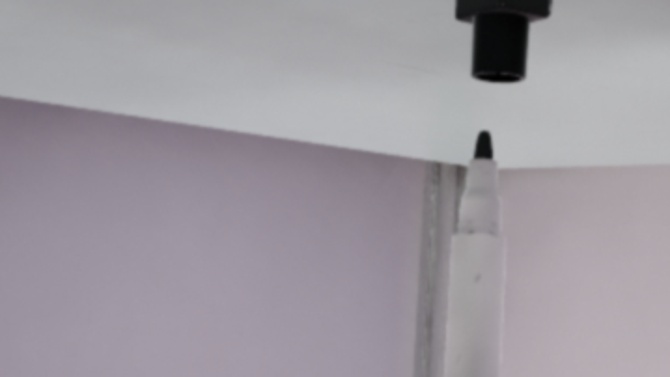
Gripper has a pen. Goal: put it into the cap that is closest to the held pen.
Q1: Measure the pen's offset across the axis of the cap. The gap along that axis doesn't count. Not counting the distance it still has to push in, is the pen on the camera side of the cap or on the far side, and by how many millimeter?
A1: On the far side, 2.5 mm.

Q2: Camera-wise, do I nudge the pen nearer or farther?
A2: nearer

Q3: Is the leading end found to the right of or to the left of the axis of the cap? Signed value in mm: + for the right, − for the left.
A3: -1.9

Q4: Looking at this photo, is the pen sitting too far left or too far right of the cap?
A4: It's sitting too far left.

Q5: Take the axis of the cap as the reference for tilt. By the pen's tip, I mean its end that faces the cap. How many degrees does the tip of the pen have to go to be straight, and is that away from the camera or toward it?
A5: 8°, toward the camera
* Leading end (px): (484, 131)
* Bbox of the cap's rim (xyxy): [476, 73, 520, 82]
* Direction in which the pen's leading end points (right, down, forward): [0.05, -0.99, 0.16]
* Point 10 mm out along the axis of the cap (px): (495, 137)
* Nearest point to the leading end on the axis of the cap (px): (495, 130)
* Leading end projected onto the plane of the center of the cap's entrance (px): (487, 80)
